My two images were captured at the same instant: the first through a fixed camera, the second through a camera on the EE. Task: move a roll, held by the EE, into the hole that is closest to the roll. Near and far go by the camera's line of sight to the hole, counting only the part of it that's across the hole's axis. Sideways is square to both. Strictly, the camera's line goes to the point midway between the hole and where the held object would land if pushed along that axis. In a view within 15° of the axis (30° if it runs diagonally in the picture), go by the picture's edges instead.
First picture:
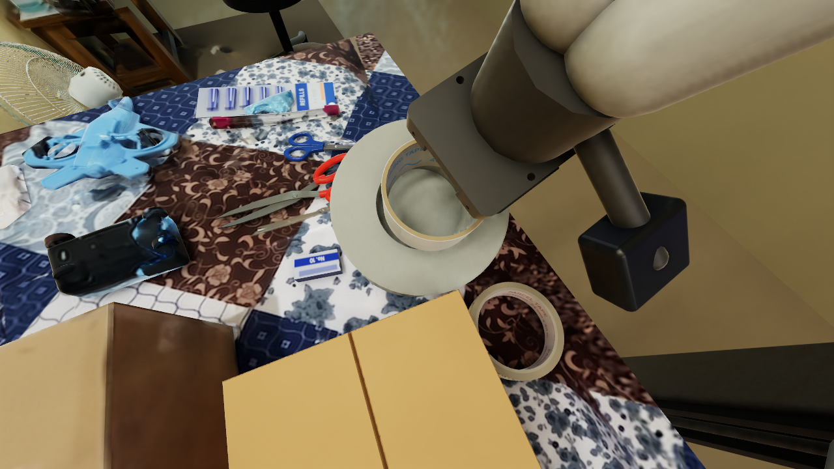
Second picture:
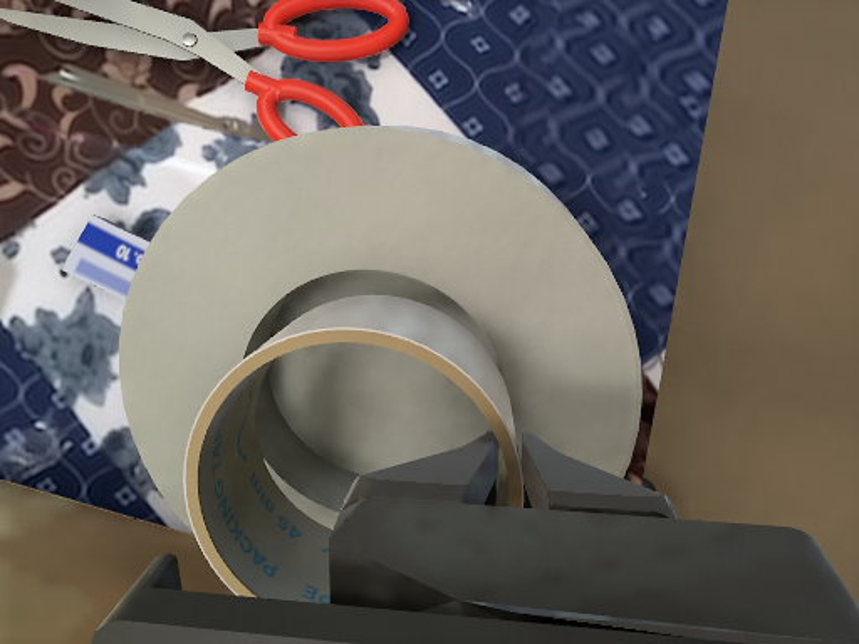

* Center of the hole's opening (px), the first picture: [422, 203]
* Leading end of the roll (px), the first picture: [430, 205]
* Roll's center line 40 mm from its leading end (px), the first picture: [436, 188]
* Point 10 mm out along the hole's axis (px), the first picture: [424, 200]
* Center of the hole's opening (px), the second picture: [371, 401]
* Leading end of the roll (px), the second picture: [377, 427]
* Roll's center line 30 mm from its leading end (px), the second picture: [361, 468]
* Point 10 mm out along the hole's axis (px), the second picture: [364, 414]
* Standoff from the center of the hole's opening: 6.4 mm
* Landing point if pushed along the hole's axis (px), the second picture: [380, 418]
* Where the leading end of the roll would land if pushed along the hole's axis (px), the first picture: [429, 206]
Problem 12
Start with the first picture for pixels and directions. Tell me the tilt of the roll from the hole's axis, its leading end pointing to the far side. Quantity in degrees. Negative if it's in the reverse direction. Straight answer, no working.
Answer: -4
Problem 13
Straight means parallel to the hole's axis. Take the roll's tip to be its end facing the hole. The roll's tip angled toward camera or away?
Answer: toward
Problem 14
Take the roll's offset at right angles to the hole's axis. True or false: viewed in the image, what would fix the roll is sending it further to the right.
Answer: False
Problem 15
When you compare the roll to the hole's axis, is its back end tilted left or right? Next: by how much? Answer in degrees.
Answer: Left, 4 degrees
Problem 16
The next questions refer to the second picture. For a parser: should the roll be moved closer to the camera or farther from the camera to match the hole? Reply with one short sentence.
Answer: It should be moved closer to the camera.
